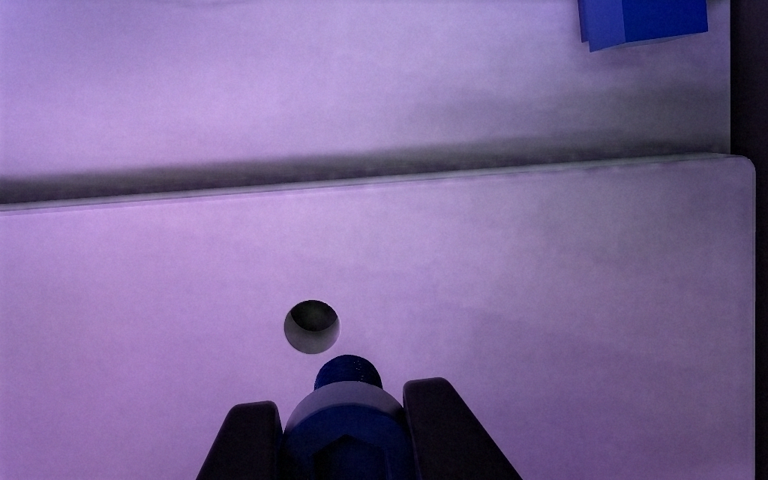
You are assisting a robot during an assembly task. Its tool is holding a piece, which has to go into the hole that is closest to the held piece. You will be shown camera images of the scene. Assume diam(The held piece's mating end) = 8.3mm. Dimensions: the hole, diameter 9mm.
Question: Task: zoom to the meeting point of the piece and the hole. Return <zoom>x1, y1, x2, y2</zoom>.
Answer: <zoom>190, 170, 500, 480</zoom>
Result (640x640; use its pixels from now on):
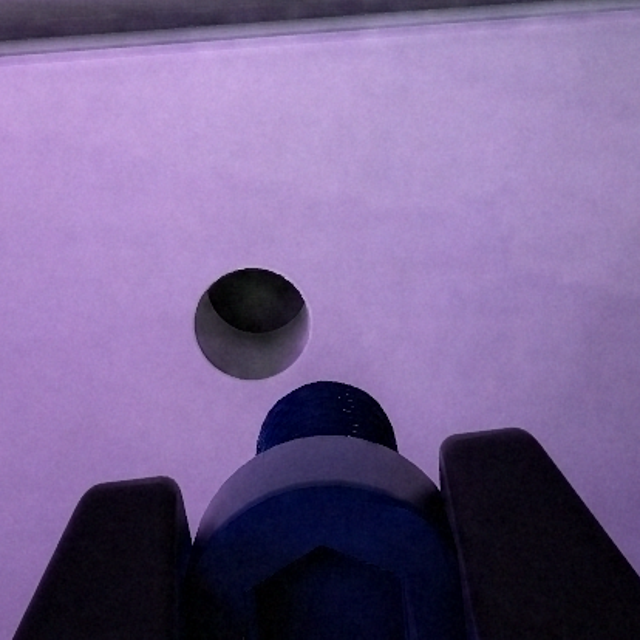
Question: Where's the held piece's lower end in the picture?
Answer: (326,446)
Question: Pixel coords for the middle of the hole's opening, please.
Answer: (252,324)
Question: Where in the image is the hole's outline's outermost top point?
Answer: (251,268)
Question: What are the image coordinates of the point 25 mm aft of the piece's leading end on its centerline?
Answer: (322,596)
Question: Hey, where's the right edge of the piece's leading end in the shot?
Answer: (396,445)
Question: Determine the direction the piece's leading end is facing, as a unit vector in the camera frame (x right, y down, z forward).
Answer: [-0.04, -0.08, 1.00]
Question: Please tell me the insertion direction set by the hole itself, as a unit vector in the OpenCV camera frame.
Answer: [-0.06, -0.15, 0.99]
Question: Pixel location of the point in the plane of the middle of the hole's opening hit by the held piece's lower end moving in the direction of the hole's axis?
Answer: (321,305)
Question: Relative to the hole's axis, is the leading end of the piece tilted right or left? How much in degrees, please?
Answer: Right, 1°
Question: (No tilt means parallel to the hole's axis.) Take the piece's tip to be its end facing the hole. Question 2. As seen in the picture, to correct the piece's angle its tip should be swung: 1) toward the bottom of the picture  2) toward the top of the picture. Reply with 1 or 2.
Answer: 2
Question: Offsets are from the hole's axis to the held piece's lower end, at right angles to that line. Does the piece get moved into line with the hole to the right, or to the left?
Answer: left
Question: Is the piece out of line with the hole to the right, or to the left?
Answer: right
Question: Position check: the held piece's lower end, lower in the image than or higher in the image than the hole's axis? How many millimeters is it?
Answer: Higher, 1.5 mm
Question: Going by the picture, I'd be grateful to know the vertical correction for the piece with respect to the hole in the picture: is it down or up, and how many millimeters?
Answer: Down, 1.5 mm
